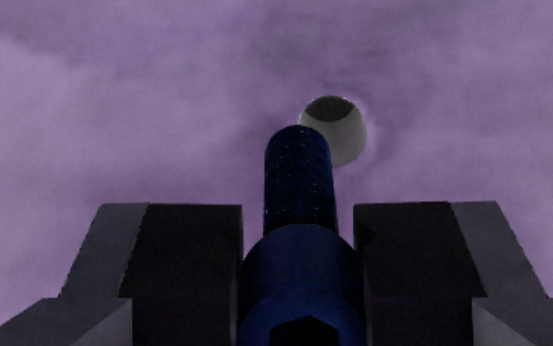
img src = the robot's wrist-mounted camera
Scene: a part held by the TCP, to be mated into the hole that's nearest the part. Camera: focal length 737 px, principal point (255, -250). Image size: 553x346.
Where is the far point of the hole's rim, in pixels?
(334, 167)

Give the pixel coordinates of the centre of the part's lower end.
(297, 152)

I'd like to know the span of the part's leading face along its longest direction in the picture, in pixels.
66 px

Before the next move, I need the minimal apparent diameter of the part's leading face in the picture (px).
60 px

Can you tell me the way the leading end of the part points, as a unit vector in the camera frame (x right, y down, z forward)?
[0.04, -0.11, 0.99]

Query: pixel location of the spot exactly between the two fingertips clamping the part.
(299, 264)

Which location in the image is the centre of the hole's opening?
(332, 131)

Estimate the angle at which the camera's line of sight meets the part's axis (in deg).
35°

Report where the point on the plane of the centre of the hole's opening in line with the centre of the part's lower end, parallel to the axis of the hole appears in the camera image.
(297, 134)

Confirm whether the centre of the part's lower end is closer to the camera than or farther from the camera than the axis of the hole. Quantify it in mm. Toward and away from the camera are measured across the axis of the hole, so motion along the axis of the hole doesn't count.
Farther, 0.2 mm

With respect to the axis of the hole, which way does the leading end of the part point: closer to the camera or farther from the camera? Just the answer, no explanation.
Closer

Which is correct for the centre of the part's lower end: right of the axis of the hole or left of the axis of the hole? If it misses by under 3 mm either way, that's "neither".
Left

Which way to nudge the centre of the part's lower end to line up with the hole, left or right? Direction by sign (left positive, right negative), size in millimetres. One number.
-4.6
